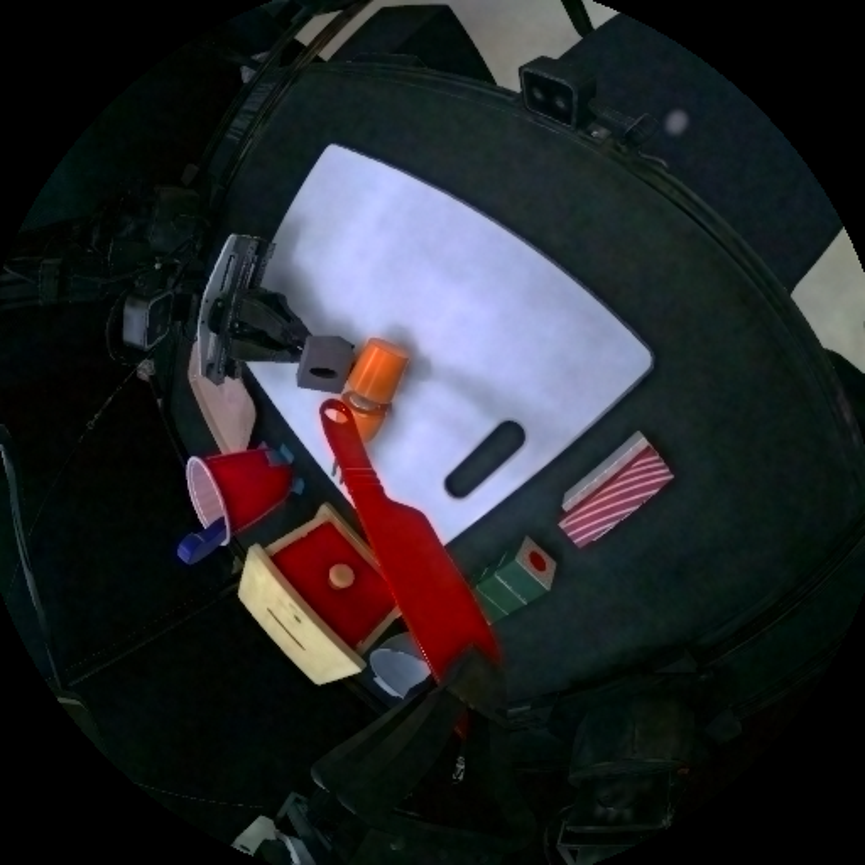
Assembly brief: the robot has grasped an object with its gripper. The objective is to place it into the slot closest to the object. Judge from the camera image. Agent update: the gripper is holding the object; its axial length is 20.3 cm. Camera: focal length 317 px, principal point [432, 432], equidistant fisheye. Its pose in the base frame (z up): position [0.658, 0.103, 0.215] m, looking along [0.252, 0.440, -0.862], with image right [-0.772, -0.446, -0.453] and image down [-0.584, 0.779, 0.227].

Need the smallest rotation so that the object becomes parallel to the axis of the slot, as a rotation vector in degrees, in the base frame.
[2, 8, 3]

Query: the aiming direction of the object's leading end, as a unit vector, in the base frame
[0.90, -0.05, -0.43]

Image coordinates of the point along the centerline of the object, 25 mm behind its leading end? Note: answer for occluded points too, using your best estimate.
[341, 426]

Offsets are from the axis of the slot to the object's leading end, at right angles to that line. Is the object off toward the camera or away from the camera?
toward the camera

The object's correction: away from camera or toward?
Away from the camera.

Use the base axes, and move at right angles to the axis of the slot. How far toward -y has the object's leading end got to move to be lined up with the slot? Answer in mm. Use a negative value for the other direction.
-3

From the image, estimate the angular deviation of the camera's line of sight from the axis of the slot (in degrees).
29

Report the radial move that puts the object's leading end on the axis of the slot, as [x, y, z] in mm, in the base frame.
[-1.3, 2.8, -2.0]

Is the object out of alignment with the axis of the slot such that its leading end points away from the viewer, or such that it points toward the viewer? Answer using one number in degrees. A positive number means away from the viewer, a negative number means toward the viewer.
-7

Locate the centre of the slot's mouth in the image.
[324, 372]

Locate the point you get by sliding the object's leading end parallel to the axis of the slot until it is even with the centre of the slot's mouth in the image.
[322, 369]
